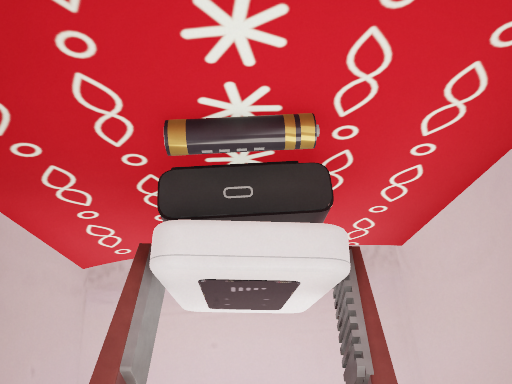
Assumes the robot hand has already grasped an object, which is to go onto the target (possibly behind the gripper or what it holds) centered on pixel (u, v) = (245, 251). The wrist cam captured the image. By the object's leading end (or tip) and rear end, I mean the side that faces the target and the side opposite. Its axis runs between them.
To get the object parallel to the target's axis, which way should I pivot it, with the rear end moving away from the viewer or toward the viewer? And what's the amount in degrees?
toward, 1 degree
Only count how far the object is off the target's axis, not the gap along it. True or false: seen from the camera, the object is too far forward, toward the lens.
True
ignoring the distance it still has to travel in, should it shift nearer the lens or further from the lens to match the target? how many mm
further from the lens, 3.4 mm
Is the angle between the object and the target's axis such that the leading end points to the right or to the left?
right
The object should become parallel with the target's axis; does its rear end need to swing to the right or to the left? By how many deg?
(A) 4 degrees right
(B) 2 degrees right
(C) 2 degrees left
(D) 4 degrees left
A
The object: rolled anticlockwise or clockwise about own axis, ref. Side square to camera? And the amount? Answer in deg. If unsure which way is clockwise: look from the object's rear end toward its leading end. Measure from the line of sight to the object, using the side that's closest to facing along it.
clockwise, 1 degree
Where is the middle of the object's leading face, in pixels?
(247,260)
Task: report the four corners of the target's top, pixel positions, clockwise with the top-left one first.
(161,219), (329,211), (298,271), (189,277)
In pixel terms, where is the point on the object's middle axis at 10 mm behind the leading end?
(247,286)
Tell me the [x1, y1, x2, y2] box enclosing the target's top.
[161, 211, 329, 277]
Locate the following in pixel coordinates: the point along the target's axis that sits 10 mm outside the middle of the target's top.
(246,276)
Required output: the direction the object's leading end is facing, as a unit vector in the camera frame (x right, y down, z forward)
[0.01, -0.92, 0.39]
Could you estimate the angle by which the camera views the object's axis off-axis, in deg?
76 degrees
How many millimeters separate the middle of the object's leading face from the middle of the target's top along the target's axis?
4.6 mm
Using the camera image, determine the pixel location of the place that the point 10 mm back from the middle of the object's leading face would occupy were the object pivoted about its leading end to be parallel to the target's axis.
(249,286)
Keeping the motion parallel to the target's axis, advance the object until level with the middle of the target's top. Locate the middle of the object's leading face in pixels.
(246,248)
